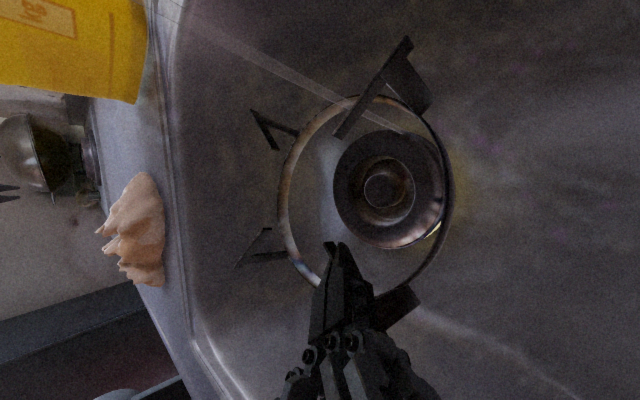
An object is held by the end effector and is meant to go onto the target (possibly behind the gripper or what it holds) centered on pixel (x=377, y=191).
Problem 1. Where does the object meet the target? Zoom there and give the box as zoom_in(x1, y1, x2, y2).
zoom_in(170, 70, 500, 400)
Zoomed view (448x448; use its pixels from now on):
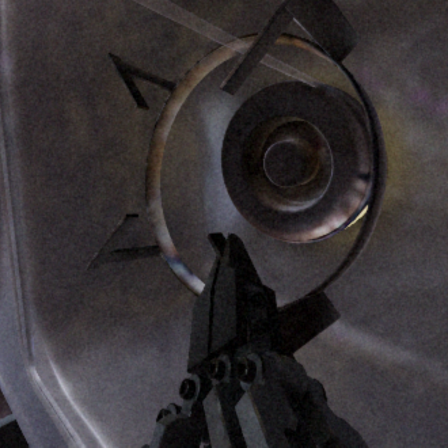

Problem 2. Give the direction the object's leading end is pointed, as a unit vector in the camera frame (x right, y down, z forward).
[0.68, 0.09, 0.73]

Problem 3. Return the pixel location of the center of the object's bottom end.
(239, 172)

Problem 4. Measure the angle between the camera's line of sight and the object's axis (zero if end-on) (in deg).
37

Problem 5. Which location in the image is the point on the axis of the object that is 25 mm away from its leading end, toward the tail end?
(216, 168)

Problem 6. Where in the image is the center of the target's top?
(281, 164)

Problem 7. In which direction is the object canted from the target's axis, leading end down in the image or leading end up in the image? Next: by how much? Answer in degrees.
12° down

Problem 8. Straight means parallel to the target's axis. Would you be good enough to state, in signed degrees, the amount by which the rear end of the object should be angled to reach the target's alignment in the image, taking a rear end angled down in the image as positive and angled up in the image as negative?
+12°

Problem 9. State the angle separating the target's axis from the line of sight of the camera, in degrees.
28

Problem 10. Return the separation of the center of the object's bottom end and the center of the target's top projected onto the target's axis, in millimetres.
64

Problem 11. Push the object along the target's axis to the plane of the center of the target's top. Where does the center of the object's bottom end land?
(282, 163)
